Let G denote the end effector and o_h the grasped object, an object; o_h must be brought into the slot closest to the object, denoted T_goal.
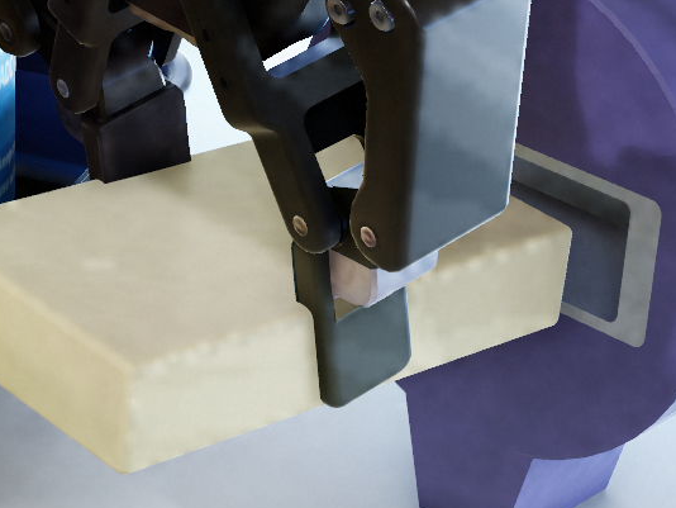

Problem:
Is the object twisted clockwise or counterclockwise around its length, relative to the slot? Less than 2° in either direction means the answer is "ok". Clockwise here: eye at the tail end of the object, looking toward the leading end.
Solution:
ok

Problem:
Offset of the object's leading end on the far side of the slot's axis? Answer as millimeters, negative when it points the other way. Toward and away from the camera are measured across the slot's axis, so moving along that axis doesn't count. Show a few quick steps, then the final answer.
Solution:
Leading end at [456, 214], slot at [488, 206]
Gap along the axis ≈ 4.3 mm
Pushed straight in, it lands at [469, 208]
Its miss has a component of 18.7 px farther from the camera
Scale that way ≈ 3.36 px/mm
Offset = 18.7 / 3.36 = 5.6 mm
Answer: 5.6

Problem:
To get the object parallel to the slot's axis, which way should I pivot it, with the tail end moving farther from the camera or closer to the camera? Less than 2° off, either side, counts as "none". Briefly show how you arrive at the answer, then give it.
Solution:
If it were straight, the object would be seen about 45° from end-on
It's seen about 48° from end-on
Its tail end leans 48 - 45 = 3° farther from the camera, so its leading end points closer to the camera
Answer: Closer

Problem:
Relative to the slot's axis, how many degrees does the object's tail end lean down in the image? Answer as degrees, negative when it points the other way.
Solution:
-6

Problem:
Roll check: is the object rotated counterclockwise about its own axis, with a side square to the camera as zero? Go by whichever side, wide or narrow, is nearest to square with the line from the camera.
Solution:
No
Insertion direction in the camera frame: [0.70, -0.31, 0.65]
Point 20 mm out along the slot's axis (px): [427, 233]
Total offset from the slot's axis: 5.7 mm
